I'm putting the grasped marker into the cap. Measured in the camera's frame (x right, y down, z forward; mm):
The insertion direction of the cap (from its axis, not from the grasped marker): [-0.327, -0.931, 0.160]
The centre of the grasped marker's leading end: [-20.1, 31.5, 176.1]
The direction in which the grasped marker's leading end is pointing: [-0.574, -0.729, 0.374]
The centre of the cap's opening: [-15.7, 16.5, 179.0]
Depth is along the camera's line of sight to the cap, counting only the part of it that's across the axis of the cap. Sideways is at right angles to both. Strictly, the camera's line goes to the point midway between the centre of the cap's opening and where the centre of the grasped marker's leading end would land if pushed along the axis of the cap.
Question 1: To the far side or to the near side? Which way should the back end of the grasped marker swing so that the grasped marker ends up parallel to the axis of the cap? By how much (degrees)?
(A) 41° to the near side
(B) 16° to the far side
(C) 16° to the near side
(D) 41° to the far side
B
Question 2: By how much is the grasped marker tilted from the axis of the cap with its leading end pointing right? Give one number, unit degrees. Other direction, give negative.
-15
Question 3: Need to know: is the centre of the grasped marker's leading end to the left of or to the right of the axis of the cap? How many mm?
left, 9.1 mm
